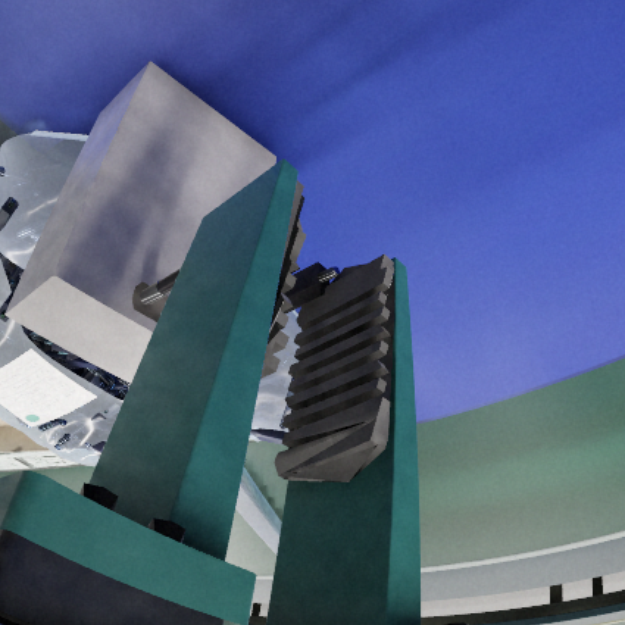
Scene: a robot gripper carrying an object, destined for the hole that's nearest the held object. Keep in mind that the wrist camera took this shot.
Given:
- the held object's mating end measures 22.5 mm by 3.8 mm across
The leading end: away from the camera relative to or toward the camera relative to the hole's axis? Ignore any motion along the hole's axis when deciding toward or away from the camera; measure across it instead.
Toward
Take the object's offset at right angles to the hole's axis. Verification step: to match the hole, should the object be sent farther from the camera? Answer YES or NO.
YES
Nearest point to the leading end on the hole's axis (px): (182, 313)
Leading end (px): (171, 318)
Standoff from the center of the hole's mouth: 2.8 mm
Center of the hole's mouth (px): (176, 316)
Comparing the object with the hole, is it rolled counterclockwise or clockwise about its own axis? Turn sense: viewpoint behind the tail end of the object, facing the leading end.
Clockwise
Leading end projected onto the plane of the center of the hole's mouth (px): (165, 321)
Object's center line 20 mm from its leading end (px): (219, 293)
